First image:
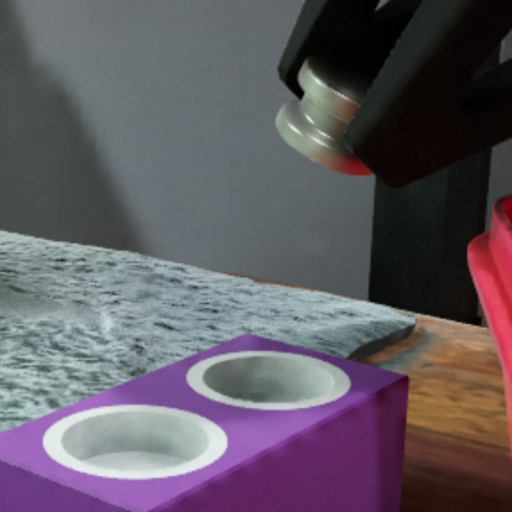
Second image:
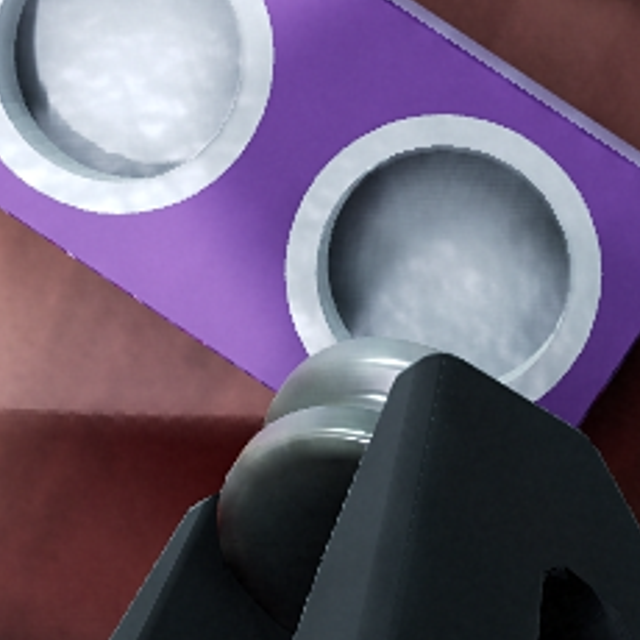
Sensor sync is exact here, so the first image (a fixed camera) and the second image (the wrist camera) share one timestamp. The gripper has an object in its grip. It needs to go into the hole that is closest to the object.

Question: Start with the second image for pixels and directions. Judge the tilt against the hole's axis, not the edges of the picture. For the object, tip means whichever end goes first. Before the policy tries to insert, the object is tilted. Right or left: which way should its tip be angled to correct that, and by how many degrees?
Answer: Left, 10 degrees

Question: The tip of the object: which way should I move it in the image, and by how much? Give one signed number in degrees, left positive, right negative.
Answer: 10°

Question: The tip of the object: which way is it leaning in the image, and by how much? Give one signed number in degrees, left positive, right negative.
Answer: -10°

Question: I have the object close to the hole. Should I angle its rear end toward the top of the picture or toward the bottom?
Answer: Top

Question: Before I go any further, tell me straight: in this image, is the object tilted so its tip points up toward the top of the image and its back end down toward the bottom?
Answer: Yes

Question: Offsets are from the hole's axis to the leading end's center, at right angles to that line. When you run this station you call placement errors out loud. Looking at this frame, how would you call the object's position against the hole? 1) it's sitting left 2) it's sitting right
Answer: 2

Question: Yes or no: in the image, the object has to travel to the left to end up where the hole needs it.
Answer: Yes

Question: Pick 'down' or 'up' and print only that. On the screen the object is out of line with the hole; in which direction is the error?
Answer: down
